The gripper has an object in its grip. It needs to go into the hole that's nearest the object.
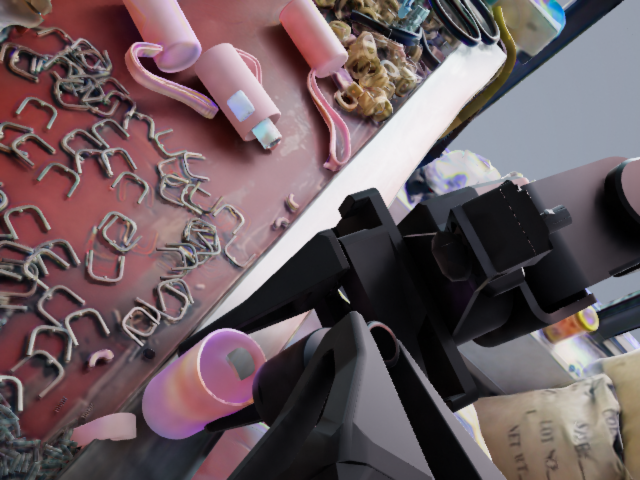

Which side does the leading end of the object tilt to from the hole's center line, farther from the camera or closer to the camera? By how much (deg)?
2° closer
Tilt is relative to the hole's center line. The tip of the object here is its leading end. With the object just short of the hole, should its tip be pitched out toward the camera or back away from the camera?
Back away from the camera
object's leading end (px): [285, 396]
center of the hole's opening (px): [233, 366]
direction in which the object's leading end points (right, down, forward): [-0.58, 0.47, 0.67]
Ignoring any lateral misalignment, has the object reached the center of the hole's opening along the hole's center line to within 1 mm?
no
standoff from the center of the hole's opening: 2.22 cm
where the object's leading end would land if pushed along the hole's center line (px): [254, 411]
